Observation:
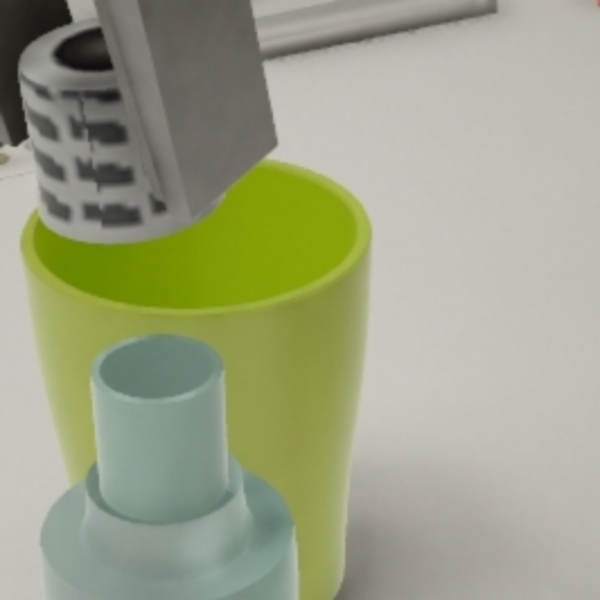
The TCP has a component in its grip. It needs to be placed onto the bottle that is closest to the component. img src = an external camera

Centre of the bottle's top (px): (156, 367)
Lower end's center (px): (132, 196)
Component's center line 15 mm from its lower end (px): (116, 102)
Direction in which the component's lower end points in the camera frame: [0.10, 0.81, 0.57]
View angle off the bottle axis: 59 degrees
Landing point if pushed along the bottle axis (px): (142, 348)

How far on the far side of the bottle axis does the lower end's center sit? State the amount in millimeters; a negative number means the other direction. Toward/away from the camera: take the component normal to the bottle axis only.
6.0

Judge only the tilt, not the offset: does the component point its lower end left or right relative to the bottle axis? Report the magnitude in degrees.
5 degrees right

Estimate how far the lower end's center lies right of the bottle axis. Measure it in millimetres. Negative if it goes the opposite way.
-1.9

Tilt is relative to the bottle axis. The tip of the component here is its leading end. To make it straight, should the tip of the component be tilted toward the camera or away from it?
The tip should be tilted 2° toward the camera.

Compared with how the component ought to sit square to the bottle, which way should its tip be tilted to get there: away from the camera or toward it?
Toward it
